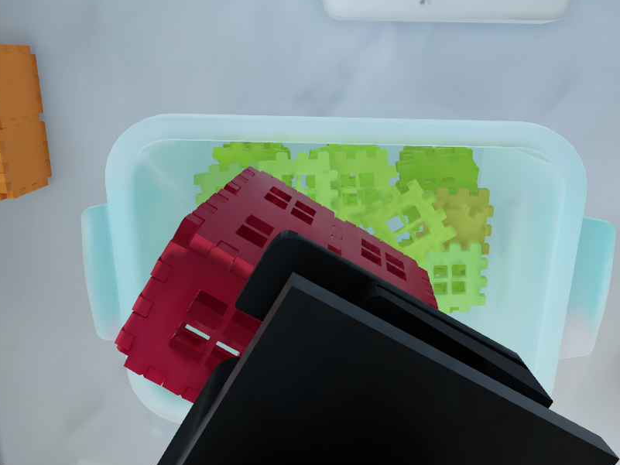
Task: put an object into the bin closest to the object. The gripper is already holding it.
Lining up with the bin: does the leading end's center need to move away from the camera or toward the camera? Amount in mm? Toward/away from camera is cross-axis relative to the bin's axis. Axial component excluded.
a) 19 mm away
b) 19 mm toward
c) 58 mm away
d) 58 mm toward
a
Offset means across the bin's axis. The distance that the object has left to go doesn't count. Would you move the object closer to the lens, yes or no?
No
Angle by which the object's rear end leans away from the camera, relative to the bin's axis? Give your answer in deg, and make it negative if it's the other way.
-0.8
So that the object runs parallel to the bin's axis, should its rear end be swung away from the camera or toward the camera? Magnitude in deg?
away, 0.8°
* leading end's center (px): (313, 258)
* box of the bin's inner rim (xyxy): [117, 135, 575, 425]
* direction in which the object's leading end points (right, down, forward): [0.06, -0.27, 0.96]
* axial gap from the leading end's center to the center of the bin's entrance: 4 mm
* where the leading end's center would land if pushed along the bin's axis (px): (314, 254)
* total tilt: 1.8°
